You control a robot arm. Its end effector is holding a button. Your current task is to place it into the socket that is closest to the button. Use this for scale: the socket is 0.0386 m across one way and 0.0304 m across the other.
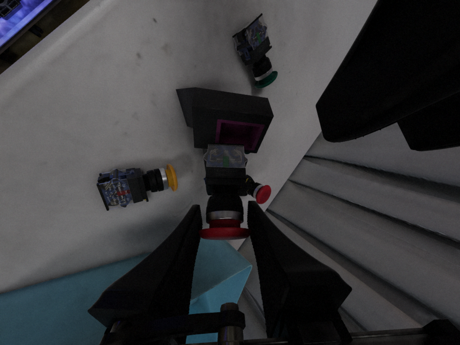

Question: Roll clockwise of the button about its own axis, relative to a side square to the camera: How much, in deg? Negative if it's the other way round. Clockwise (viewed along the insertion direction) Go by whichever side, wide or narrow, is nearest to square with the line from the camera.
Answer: 2

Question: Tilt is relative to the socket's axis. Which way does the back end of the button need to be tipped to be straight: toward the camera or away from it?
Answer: The back end needs to be tipped toward the camera.

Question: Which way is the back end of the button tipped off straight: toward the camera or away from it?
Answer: The back end is tipped away from the camera.

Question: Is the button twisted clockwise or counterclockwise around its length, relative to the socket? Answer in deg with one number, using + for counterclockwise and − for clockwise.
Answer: 5

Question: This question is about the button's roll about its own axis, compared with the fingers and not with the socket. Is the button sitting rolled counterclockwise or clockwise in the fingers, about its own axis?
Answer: Clockwise

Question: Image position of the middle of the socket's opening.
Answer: (237, 136)

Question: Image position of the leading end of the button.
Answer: (225, 152)

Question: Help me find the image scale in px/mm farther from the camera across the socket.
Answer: 0.7

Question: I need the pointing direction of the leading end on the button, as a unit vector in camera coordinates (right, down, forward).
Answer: [-0.01, -0.88, 0.47]

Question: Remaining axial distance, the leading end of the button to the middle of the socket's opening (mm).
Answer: 21 mm

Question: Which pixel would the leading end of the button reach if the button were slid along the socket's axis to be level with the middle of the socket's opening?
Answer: (225, 138)
